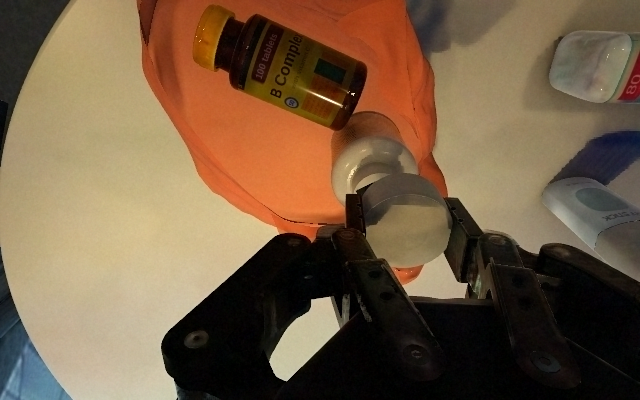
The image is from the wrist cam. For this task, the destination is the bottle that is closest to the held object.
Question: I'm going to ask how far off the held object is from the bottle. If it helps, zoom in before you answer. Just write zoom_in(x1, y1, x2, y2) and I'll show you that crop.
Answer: zoom_in(240, 80, 460, 300)
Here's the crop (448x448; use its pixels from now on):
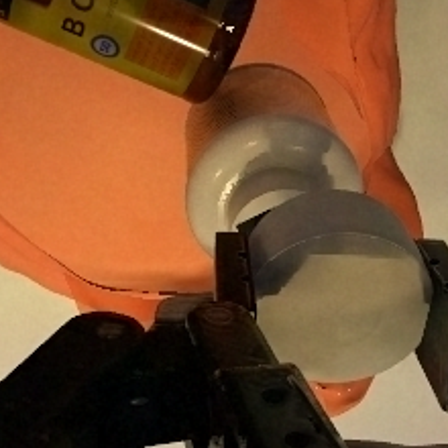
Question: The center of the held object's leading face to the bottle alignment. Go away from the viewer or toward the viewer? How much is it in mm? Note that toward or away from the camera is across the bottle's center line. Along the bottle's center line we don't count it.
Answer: Away, 14 mm
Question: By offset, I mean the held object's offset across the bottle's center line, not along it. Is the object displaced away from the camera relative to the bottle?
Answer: No
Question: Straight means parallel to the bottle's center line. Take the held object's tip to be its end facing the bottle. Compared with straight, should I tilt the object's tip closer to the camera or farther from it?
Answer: Farther from the camera.
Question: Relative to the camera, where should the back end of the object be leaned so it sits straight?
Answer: Toward the camera
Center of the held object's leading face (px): [326, 262]
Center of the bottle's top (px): [283, 238]
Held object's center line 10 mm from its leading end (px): [332, 288]
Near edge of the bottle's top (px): [268, 192]
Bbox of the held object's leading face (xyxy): [243, 189, 412, 327]
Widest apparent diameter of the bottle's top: 108 px
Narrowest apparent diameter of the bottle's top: 93 px
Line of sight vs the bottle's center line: 29°
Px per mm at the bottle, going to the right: 3.5
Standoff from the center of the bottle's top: 42 mm
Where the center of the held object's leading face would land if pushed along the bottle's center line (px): [299, 188]
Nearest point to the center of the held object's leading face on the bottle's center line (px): [306, 320]
